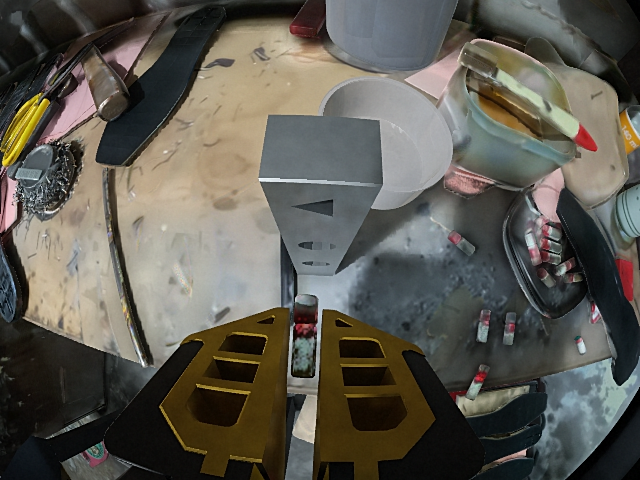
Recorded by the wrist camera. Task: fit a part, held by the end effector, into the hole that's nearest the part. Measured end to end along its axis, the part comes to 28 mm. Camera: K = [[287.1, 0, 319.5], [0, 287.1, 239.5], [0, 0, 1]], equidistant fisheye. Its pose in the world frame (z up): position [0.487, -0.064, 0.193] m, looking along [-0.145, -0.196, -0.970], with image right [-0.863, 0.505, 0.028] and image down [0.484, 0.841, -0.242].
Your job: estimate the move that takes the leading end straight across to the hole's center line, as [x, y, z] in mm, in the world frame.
[-2.3, 1.5, -2.4]
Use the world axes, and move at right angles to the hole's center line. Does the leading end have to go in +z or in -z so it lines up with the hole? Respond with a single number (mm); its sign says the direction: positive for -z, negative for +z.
+2.4
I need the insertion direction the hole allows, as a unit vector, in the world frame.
[-0.54, -0.84, 0.00]
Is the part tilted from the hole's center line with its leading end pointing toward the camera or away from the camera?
away
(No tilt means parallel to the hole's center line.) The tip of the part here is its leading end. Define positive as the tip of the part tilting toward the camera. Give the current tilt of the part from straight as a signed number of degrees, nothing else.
-10
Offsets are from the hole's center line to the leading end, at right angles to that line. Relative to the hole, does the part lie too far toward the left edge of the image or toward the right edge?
It lies too far toward the left edge.
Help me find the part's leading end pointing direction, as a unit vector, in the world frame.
[-0.54, -0.83, -0.17]
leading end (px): (307, 296)
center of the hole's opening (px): (317, 246)
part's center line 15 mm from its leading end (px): (304, 338)
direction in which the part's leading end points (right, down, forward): [0.04, -0.91, 0.41]
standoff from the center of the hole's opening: 18.8 mm
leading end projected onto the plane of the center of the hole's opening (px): (309, 244)
